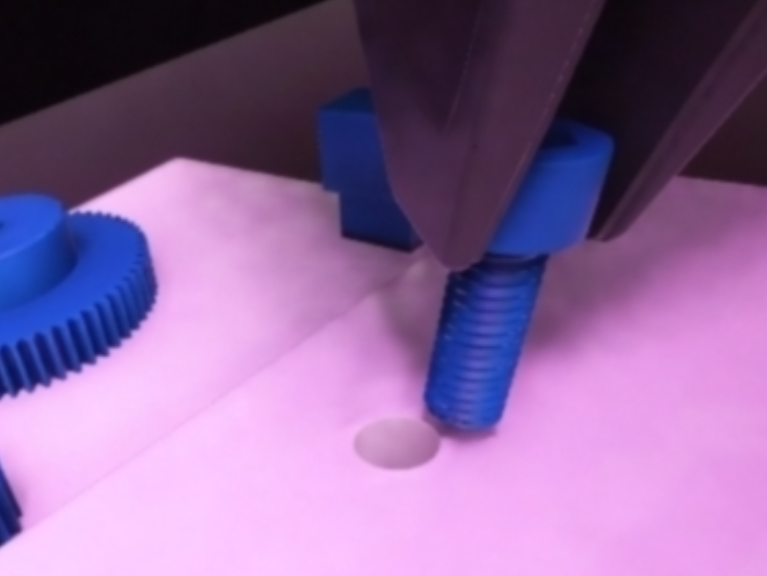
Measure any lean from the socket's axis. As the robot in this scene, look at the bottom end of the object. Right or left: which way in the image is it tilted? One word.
left

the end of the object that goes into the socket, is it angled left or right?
left

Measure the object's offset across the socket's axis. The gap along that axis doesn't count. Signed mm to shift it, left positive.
6.6 mm

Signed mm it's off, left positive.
-6.6 mm

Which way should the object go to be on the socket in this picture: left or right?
left

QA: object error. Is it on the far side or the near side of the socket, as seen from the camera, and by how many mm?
Far side, 2.2 mm

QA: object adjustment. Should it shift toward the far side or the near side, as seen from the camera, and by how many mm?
Near side, 2.2 mm
